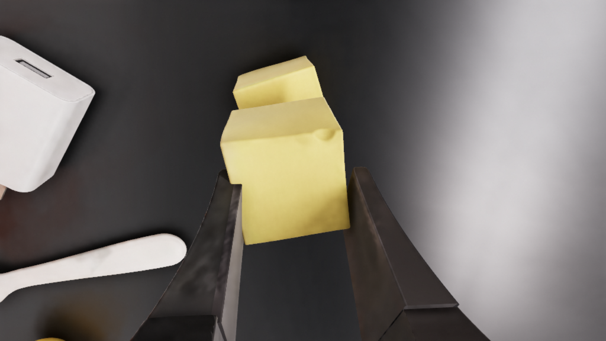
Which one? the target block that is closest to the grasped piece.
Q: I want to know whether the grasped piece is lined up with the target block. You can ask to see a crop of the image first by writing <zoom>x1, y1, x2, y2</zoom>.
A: <zoom>170, 20, 370, 220</zoom>
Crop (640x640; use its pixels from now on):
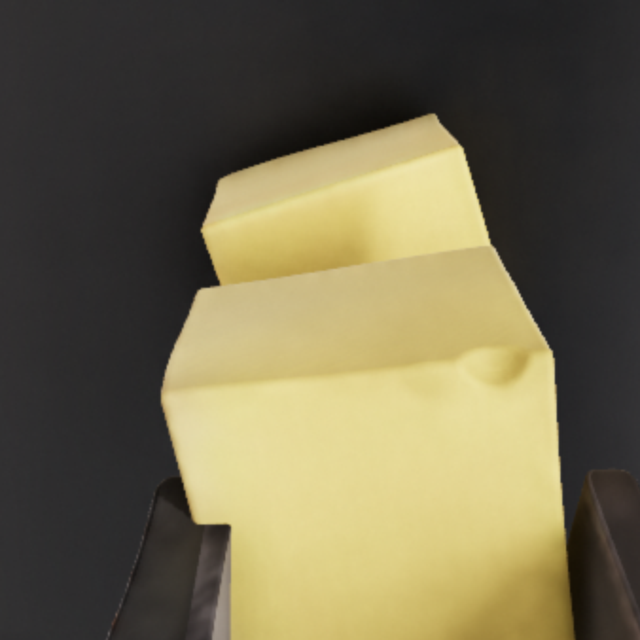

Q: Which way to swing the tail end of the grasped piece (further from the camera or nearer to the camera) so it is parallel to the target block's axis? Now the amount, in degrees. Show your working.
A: If it were straight, the grasped piece would be seen about 19° from end-on
It's seen about 22° from end-on
Its tail end leans 22 - 19 = 3° further from the camera, so its leading end points nearer to the camera
Answer: 3° nearer

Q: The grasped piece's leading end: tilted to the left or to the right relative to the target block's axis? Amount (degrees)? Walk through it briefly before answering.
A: Leading end at [370, 406]
30 mm back along its center line: [383, 525]
If it were straight, that would be at [379, 511]
The difference has a component of 2.6 px to the right
At about 10.63 px/mm, that's 2.6 / 10.63 = 0.2 mm
Its tail end leans asin(0.2 / 30) = 0° that way
Answer: 0°

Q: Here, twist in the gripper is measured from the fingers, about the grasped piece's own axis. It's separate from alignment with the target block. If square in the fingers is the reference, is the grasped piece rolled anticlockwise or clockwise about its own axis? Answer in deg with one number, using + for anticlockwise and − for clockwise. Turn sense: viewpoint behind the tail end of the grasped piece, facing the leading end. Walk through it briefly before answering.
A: Across its leading end, its midline runs from [228, 429] to [512, 382]
Square in the fingers, that would run from [224, 405] to [513, 406]
So it's rolled about 10° anticlockwise
Answer: +10

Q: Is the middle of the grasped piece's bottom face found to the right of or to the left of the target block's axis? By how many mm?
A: 1.1 mm left

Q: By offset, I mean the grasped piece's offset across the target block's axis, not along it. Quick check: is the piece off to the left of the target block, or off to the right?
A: It's off to the left.

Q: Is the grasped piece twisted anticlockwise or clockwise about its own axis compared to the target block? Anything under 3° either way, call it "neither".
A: clockwise

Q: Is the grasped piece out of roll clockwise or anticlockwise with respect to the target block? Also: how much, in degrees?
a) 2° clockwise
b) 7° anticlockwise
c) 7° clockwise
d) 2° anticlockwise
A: c

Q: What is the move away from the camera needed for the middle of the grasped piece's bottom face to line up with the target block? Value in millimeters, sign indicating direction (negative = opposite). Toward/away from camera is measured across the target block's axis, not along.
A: -6.5

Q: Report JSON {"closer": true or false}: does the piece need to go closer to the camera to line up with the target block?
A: {"closer": true}
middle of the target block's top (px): [371, 315]
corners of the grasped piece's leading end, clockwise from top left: [194, 288], [496, 239], [527, 510], [258, 555]
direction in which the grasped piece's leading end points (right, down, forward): [-0.08, -0.43, 0.90]

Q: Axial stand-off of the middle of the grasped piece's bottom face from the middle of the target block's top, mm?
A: Can't tell exactly when looking along the axis: probably 10 to 26 mm. A look from the side would settle it.
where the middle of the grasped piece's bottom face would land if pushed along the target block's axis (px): [367, 364]
